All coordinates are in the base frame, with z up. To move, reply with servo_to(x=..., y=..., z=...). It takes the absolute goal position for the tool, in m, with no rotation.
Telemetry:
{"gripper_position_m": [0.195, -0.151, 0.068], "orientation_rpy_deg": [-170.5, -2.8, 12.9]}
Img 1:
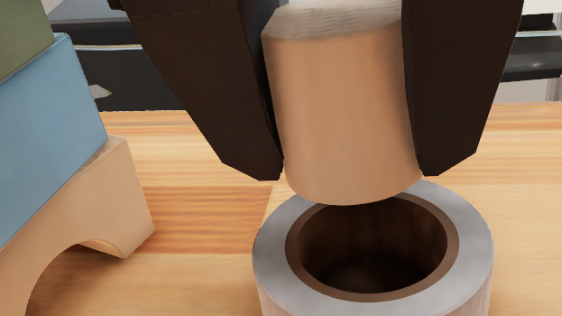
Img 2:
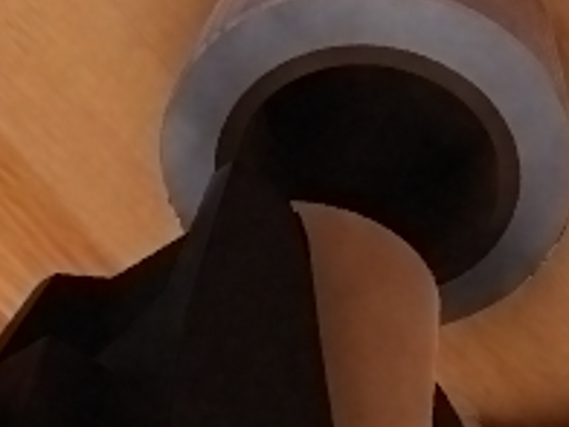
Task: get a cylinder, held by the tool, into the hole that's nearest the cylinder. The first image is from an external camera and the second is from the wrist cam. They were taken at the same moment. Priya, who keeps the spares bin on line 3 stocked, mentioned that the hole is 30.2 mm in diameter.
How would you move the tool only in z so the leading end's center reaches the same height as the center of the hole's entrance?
servo_to(x=0.195, y=-0.151, z=0.056)
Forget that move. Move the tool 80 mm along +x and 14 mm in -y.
servo_to(x=0.275, y=-0.165, z=0.068)
